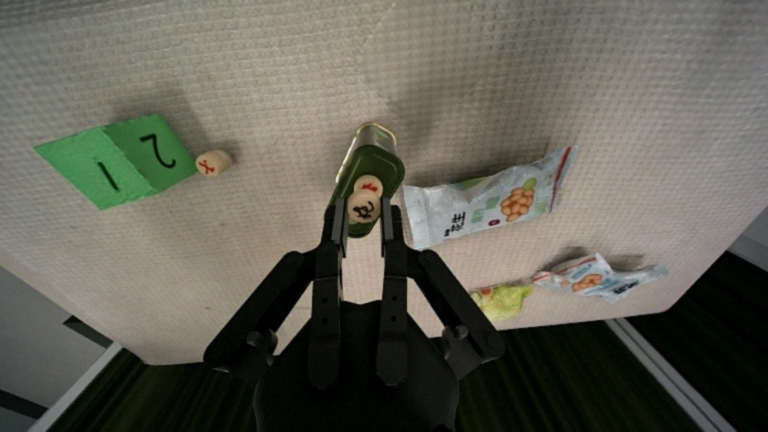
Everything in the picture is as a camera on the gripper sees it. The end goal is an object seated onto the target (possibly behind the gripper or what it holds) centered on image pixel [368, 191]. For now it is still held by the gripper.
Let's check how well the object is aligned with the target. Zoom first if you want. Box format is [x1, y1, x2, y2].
[320, 140, 420, 240]
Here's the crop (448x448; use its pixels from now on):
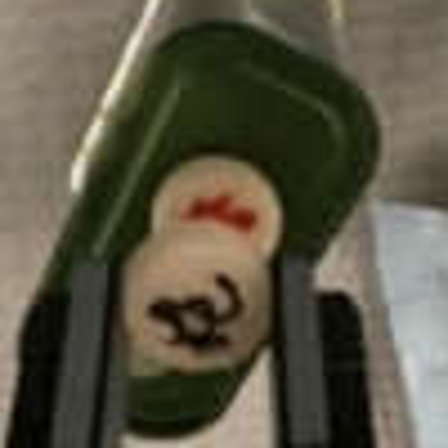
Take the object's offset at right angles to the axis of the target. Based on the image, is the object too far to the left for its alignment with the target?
Yes
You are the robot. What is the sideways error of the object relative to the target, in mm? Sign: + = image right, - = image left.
-2.5 mm
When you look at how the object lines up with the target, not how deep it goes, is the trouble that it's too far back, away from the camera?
No
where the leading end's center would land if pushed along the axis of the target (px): (204, 207)
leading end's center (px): (199, 280)
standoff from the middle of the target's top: 27.5 mm
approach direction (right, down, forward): [-0.04, -0.55, 0.83]
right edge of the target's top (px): (277, 236)
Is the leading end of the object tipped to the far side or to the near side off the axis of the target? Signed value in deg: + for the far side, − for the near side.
0
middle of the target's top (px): (216, 232)
